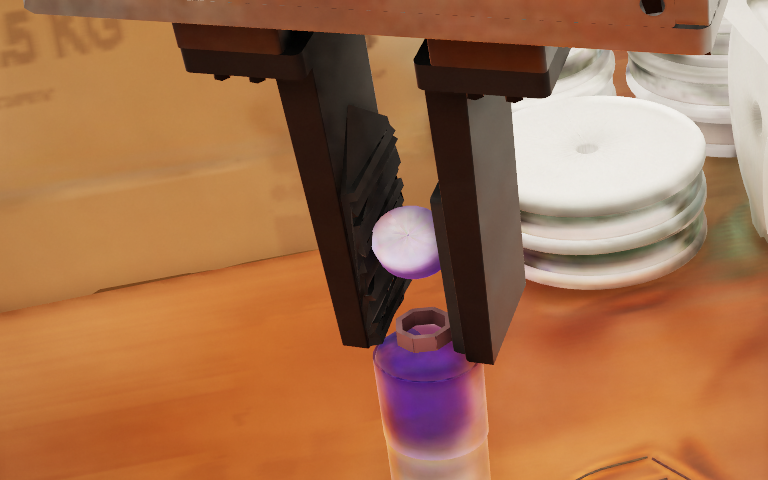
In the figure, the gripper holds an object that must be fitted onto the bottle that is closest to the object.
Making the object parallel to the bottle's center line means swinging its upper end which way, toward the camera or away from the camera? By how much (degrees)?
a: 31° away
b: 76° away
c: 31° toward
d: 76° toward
a

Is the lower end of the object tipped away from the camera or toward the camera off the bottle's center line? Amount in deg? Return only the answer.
31° away

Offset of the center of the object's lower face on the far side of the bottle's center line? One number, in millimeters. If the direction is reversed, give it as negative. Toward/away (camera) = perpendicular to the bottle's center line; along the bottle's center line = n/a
3

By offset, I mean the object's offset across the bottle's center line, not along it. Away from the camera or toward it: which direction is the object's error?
Away from the camera.

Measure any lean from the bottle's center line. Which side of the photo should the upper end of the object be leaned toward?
The right.

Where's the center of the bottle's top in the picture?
(423, 322)

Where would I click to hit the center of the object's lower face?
(415, 249)

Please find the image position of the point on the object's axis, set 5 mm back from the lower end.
(410, 239)

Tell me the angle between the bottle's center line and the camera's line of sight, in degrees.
57

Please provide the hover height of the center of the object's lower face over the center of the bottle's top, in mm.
18

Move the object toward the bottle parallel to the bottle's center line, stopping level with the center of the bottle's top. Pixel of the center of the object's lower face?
(423, 314)

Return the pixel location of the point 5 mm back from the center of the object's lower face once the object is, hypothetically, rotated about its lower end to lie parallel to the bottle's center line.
(413, 230)
